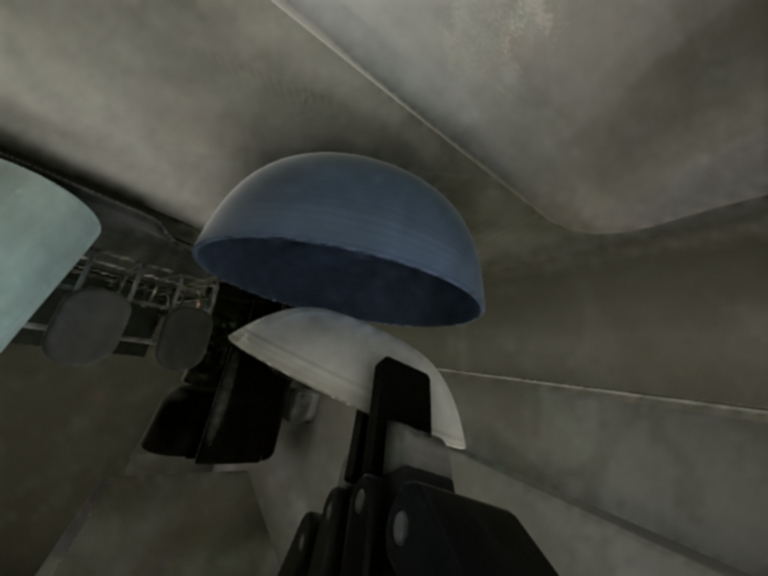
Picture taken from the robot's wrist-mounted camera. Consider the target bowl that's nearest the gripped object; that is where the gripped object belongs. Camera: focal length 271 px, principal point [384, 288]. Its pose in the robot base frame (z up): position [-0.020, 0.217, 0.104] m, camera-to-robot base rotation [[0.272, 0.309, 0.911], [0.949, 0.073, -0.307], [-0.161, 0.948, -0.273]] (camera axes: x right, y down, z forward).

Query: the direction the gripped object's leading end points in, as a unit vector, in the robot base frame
[0.12, 0.22, -0.97]
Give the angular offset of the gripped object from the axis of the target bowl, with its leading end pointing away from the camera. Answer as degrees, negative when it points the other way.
1
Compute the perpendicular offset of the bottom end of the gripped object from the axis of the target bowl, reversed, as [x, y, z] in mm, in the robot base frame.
[-3.5, -20.4, 0.0]
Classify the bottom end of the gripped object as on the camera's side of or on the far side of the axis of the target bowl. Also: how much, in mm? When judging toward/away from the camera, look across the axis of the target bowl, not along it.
Can't tell exactly from this view: somewhere between 7.0 mm to the camera's side and 6.0 mm to the far side. I'd look again from closer, or from another side.
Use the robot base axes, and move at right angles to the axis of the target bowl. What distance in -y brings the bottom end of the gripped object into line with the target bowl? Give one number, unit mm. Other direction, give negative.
20.4
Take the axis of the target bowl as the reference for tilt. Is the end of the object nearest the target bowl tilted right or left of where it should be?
right
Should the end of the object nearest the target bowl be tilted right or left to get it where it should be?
left
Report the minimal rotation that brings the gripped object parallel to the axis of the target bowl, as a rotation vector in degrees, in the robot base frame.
[-13, 7, 0]
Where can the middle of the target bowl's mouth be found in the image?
[345, 299]
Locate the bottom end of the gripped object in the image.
[371, 334]
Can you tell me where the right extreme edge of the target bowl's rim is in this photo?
[467, 322]
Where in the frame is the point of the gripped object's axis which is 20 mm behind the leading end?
[356, 365]
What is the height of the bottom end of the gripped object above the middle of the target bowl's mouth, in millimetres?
19.7
